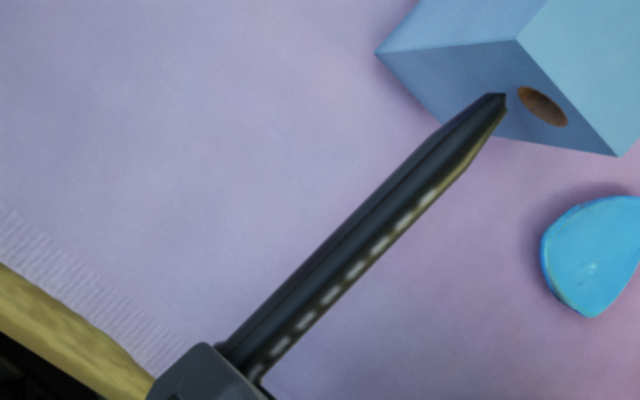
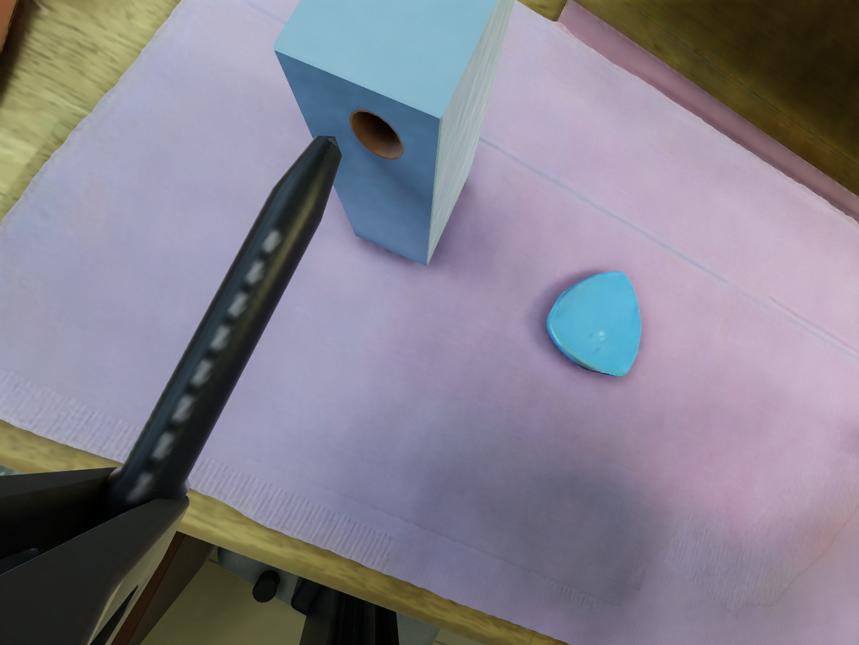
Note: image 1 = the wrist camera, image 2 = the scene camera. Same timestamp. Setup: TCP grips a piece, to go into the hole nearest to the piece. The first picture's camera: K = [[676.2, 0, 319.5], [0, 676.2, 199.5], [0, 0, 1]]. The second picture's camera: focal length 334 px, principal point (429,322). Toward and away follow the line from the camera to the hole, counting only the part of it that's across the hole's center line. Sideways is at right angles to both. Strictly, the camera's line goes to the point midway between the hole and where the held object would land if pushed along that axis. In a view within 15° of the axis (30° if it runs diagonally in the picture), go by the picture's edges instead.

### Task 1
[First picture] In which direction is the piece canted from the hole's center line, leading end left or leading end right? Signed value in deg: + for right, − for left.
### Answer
+3
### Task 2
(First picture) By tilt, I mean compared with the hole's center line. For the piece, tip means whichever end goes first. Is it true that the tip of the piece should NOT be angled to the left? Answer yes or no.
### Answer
no
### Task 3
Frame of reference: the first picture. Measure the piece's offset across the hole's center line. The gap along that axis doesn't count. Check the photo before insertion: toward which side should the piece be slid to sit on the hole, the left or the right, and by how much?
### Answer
The right, 7.4 mm
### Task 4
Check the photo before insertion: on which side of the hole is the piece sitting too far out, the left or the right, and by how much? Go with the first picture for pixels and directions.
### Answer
The left, 7.4 mm
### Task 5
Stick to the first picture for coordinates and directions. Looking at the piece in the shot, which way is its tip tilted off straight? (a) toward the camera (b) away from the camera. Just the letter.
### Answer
a
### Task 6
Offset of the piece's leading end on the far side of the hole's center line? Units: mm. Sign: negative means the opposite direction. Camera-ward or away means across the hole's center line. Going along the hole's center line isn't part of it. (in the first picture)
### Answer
-3.3
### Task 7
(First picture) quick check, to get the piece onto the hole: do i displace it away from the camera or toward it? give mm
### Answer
away from the camera, 3.3 mm
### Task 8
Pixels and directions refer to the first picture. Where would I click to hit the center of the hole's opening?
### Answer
(542,106)
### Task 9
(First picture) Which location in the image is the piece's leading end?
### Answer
(505,92)
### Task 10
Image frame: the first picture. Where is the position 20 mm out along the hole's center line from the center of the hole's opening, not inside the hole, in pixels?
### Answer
(478,178)
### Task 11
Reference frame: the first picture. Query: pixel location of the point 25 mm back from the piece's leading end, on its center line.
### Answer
(419,180)
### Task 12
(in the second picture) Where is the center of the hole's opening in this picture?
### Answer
(376,136)
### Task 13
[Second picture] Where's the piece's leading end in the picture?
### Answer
(334,136)
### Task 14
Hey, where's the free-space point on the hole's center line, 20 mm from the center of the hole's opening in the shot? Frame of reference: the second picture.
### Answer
(335,216)
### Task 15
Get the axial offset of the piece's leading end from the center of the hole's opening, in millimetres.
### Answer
3.6
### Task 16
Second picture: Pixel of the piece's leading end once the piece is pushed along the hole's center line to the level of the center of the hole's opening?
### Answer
(342,122)
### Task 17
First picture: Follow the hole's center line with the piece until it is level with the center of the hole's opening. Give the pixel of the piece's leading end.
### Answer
(517,79)
